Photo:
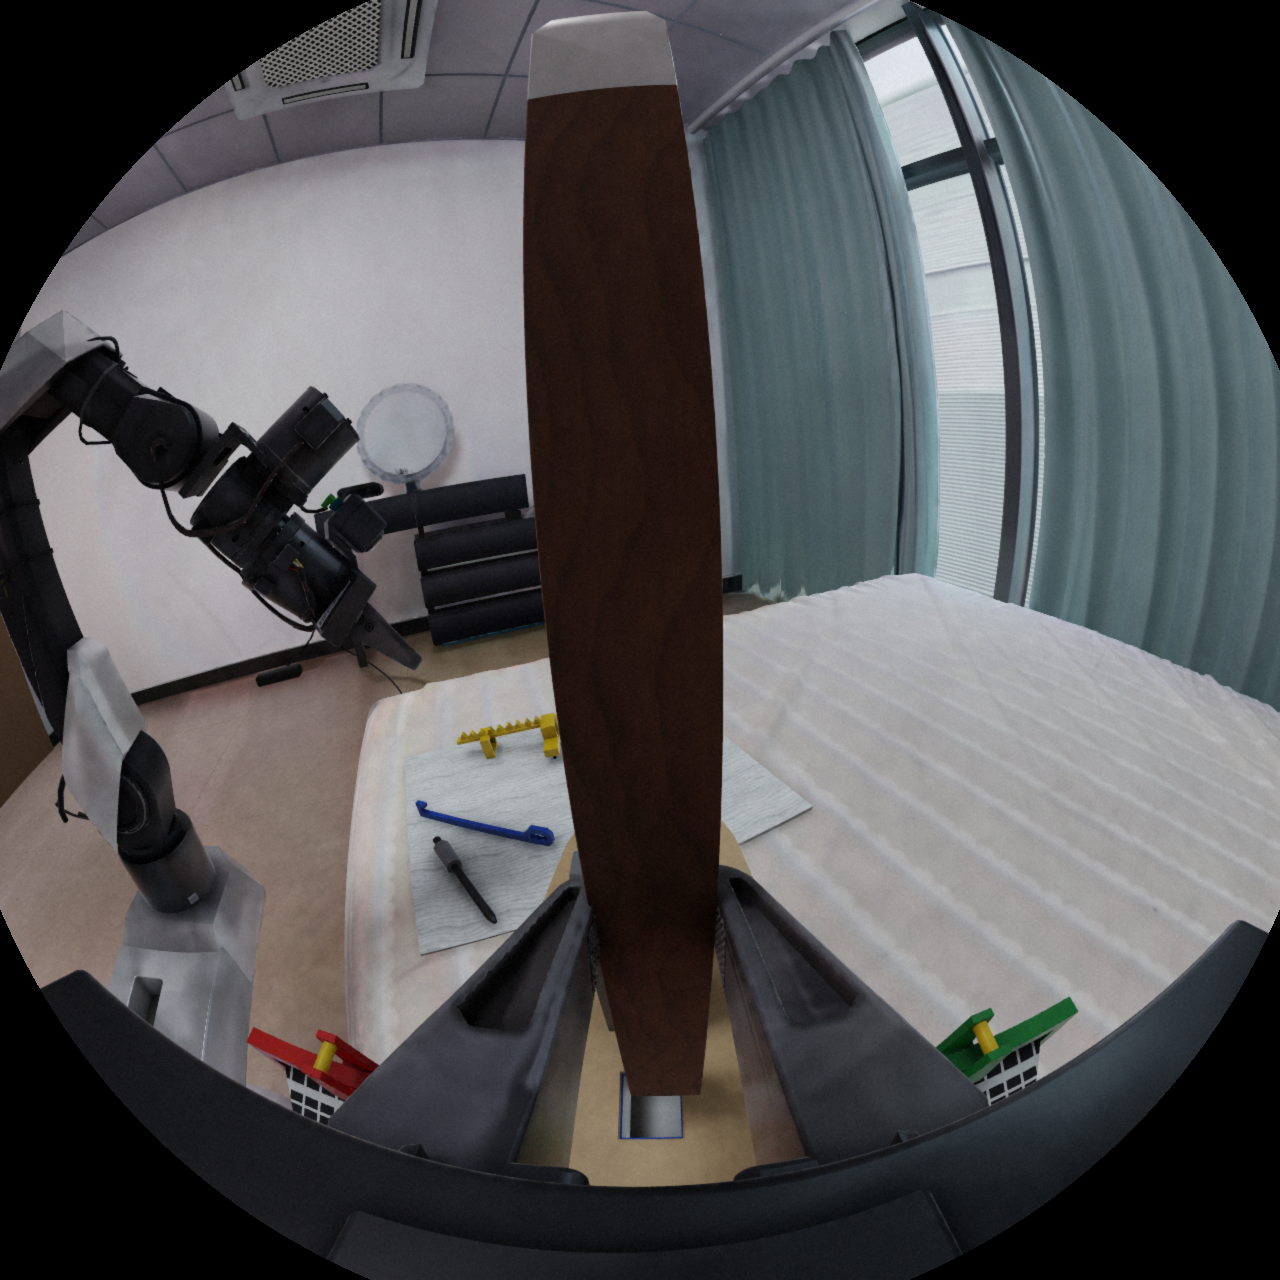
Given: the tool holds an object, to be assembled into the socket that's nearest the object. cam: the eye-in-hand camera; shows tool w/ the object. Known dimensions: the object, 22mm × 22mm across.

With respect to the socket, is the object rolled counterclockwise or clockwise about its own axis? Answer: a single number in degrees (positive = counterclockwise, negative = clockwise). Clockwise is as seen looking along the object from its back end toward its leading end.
-1.3
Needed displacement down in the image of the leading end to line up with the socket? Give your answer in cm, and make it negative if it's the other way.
0.47
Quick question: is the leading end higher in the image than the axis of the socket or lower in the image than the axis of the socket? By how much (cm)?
higher, 0.47 cm
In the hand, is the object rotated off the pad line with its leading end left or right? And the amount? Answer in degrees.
right, 0.4°
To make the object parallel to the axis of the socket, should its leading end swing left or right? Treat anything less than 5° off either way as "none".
none
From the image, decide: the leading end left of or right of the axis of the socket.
right
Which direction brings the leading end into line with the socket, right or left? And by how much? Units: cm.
left, 0.71 cm
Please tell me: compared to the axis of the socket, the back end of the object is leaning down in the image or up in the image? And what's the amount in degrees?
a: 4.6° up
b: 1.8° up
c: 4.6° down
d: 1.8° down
a
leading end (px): (666, 1069)
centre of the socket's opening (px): (651, 1105)
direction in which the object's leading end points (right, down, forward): [0.06, 0.96, 0.29]
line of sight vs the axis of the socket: 13.5°
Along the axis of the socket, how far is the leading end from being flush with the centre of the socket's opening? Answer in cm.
Hard to tell from nearly end-on: roughly 3.00 to 5.30 cm. A look from the side would help.
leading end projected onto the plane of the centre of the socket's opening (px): (669, 1094)
